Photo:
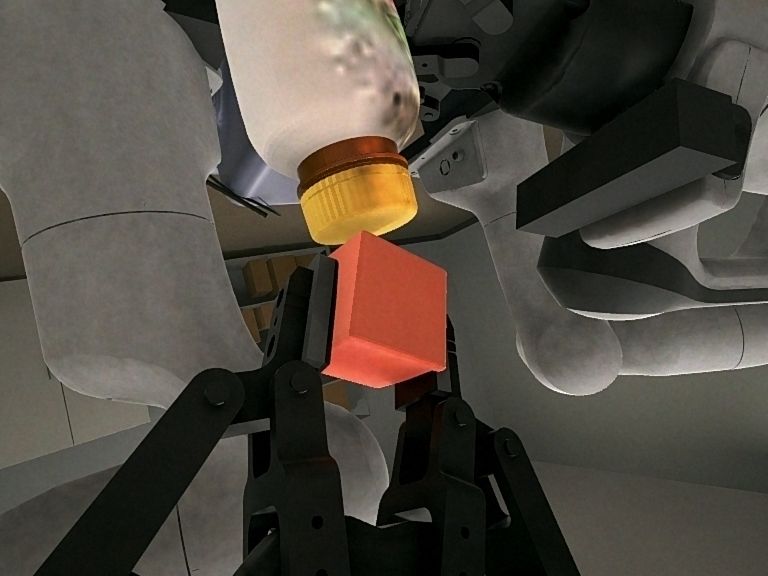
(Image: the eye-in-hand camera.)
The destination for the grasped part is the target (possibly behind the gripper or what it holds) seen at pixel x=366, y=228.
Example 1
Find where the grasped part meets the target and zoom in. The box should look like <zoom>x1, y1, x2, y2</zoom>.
<zoom>230, 160, 490, 420</zoom>
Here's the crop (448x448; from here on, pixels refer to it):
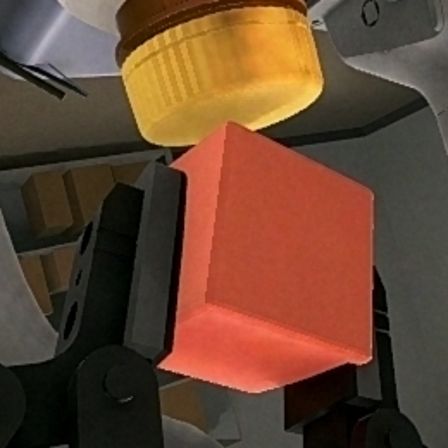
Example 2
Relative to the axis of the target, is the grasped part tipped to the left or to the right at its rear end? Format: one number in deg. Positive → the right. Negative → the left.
-18
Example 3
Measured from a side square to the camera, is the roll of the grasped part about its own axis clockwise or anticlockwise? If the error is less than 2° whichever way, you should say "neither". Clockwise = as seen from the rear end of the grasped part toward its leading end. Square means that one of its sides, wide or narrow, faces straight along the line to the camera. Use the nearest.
clockwise
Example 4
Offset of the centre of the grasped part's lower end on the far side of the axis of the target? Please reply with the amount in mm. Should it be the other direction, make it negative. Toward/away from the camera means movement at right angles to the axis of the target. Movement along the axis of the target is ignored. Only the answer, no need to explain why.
0.2
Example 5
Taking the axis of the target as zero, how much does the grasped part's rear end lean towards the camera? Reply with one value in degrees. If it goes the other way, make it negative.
25
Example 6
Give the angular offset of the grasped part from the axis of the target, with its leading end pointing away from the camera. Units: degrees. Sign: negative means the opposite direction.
25
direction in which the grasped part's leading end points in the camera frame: [0.08, -0.88, 0.47]
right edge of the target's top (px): (323, 93)
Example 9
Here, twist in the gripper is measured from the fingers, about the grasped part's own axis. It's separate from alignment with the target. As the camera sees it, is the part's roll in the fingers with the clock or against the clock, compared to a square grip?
with the clock
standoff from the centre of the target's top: 15.1 mm
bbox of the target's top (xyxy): [144, 84, 323, 148]
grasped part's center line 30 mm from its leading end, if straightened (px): (291, 334)
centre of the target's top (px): (234, 118)
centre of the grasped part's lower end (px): (251, 190)
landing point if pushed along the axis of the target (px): (231, 119)
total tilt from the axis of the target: 30°
